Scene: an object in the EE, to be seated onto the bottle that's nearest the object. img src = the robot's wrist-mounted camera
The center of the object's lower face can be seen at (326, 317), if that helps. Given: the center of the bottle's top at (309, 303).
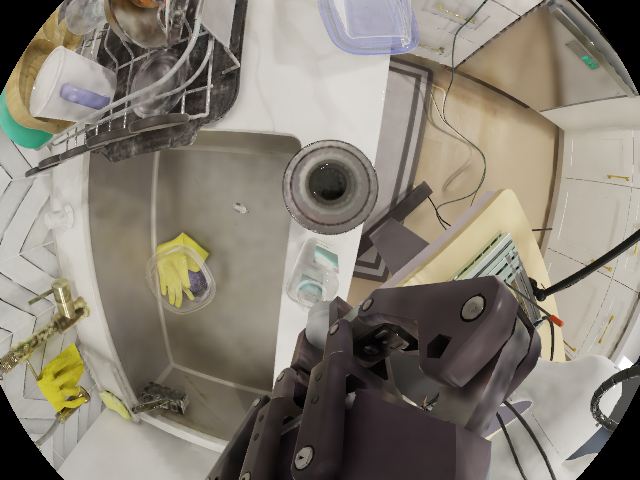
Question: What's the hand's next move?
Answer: Tilt the object's rear end 4 deg away from the viewer, pivoting on its leading end. Move the object 12.2 mm to the left and 5.6 mm away from the viewer. Then slide it straight on.
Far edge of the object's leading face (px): (324, 332)
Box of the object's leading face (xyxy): [307, 300, 345, 332]
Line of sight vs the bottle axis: 30 deg
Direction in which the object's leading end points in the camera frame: [0.02, -0.18, 0.98]
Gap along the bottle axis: 24.8 mm
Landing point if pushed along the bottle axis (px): (327, 298)
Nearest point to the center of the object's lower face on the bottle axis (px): (306, 322)
